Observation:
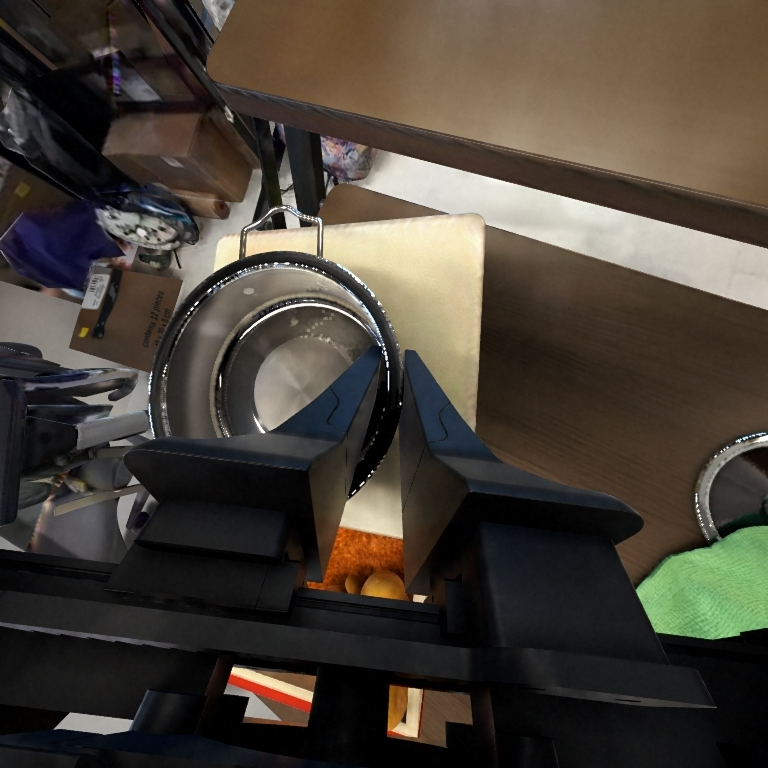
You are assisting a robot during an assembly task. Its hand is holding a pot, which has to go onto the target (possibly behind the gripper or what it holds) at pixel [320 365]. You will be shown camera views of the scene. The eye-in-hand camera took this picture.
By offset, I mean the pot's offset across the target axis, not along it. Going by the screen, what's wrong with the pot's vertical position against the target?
It's low

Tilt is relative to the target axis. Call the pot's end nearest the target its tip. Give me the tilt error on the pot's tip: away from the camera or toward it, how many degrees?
Away from the camera, 3°

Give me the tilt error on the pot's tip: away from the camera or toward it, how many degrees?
Away from the camera, 3°

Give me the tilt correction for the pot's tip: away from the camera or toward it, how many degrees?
Toward the camera, 3°
